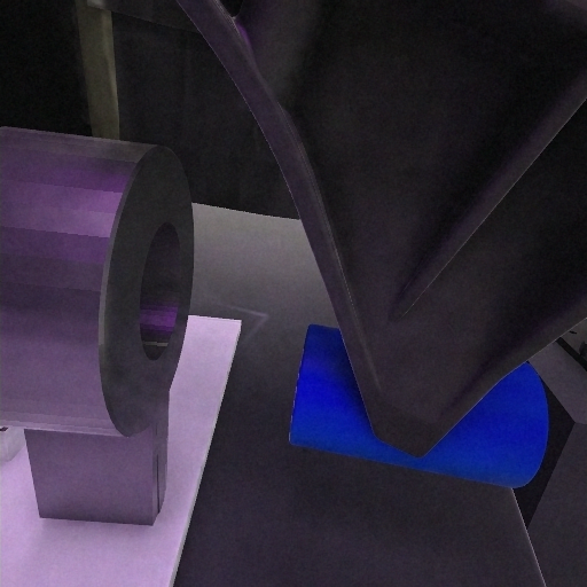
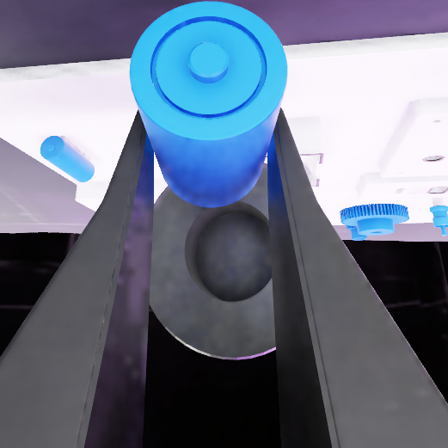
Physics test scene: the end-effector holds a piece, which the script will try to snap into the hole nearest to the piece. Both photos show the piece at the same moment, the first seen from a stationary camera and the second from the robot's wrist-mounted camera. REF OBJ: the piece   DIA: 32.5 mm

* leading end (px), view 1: (298, 381)
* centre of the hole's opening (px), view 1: (163, 291)
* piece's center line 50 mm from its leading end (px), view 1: (482, 415)
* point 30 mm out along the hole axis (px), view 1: (283, 303)
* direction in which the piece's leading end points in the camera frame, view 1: [-0.98, -0.16, 0.09]
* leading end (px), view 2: (211, 155)
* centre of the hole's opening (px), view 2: (230, 248)
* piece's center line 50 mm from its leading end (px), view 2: (209, 82)
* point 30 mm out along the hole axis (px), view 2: (218, 235)
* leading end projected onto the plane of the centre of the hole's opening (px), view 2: (226, 184)
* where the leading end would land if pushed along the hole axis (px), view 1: (164, 369)

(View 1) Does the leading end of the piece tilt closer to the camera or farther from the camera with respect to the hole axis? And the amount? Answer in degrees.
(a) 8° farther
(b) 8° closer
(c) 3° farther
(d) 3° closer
a

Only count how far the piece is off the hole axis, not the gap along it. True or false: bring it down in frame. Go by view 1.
False

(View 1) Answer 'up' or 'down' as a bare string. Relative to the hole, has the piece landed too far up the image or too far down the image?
down

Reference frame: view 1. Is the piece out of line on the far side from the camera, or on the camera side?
On the far side from the camera, 11.7 mm.

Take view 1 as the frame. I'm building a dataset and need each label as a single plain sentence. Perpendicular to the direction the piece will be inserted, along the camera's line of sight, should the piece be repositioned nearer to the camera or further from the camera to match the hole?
It should be repositioned nearer to the camera.

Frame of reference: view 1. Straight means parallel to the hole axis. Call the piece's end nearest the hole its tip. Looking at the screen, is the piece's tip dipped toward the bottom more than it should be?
No

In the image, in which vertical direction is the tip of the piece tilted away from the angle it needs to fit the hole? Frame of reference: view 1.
Up
